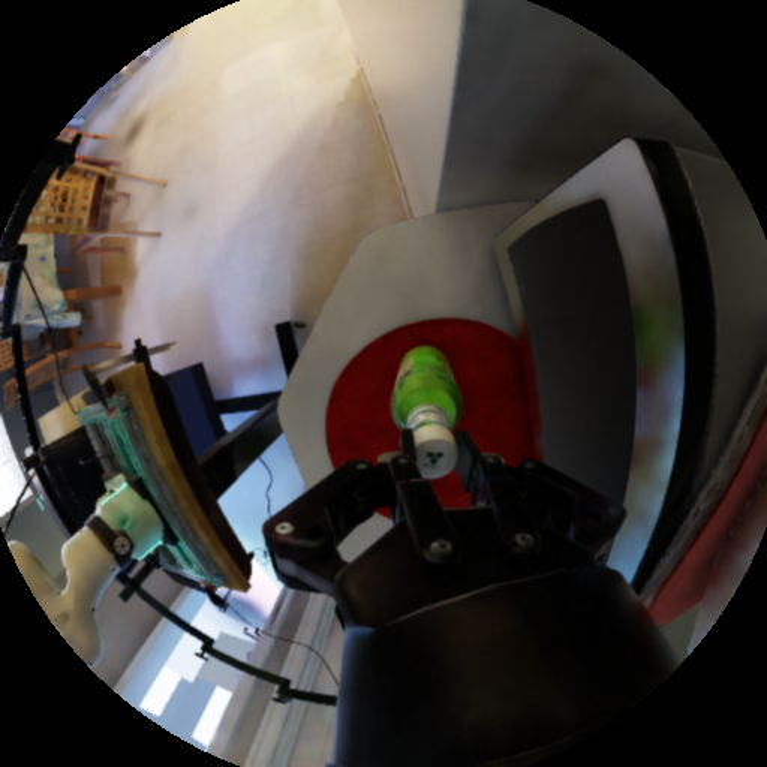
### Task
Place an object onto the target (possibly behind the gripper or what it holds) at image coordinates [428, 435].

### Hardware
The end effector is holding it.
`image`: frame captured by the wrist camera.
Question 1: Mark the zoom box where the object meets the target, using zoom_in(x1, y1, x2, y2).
zoom_in(370, 360, 520, 510)
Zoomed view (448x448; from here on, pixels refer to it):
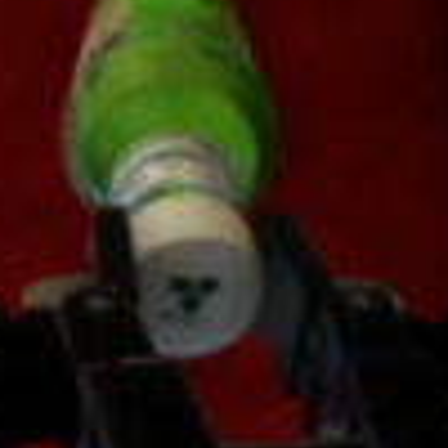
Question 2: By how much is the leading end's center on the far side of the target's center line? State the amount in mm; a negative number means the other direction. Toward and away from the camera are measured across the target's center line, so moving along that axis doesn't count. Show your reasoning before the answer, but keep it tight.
Leading end at (181, 253), target at (174, 226)
Gap along the axis ≈ 23.5 mm
Pushed straight on, it lands at (178, 205)
Its miss has a component of 20.1 px toward the camera
Scale that way ≈ 3.74 px/mm
Offset = 20.1 / 3.74 = 5.4 mm
Answer: -5.4
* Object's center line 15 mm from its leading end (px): (190, 293)
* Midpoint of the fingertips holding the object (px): (185, 254)
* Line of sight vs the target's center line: 27°
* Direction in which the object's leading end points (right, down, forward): [0.02, -0.34, 0.94]
